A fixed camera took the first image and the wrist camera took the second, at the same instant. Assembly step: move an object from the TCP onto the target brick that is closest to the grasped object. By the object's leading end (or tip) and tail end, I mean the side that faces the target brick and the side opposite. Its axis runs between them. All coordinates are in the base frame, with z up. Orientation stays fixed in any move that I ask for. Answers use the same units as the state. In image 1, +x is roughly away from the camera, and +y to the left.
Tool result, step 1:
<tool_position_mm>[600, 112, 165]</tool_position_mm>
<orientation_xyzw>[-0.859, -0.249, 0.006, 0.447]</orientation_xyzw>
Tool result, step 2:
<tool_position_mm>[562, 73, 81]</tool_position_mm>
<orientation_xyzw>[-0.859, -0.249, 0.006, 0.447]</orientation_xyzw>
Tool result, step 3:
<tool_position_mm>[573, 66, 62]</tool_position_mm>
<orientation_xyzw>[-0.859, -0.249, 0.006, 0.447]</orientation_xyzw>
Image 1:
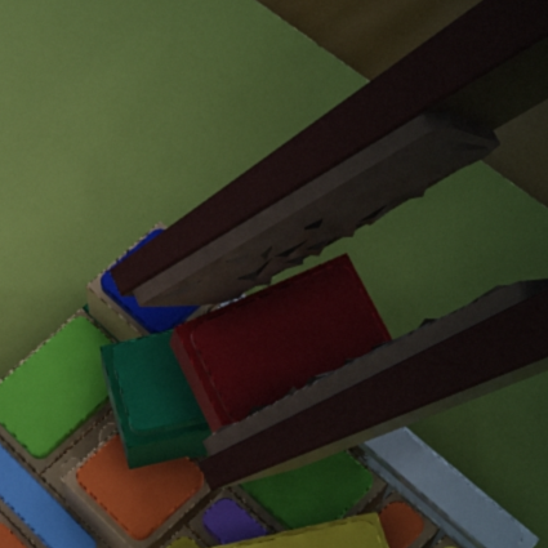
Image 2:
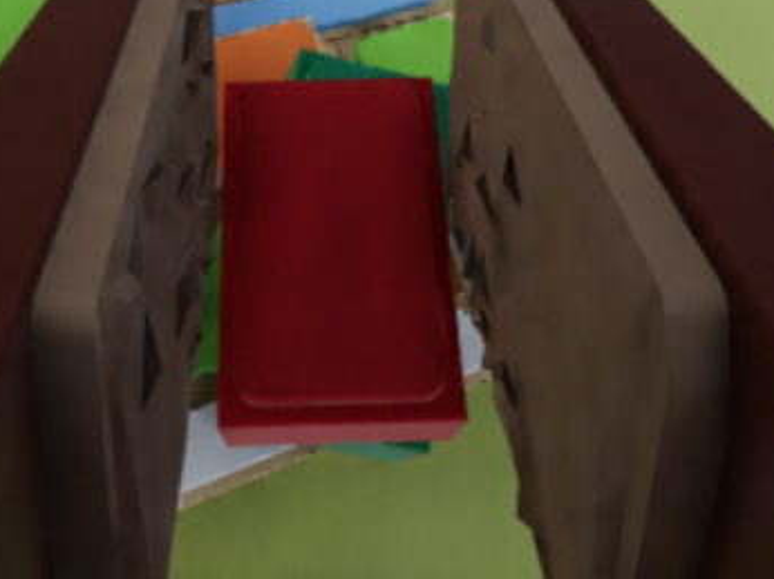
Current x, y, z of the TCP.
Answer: [573, 66, 62]

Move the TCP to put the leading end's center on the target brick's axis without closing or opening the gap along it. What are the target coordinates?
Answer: [574, 72, 62]

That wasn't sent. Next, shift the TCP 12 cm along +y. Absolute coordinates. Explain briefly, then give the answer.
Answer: Now at [573, 66, 62]
Move by [0, 120, 0]
x: 573 + 0 = 573
y: 66 + 120 = 186
z: 62 + 0 = 62
So: [573, 186, 62]

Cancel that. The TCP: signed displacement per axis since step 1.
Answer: [-27, -46, -103]
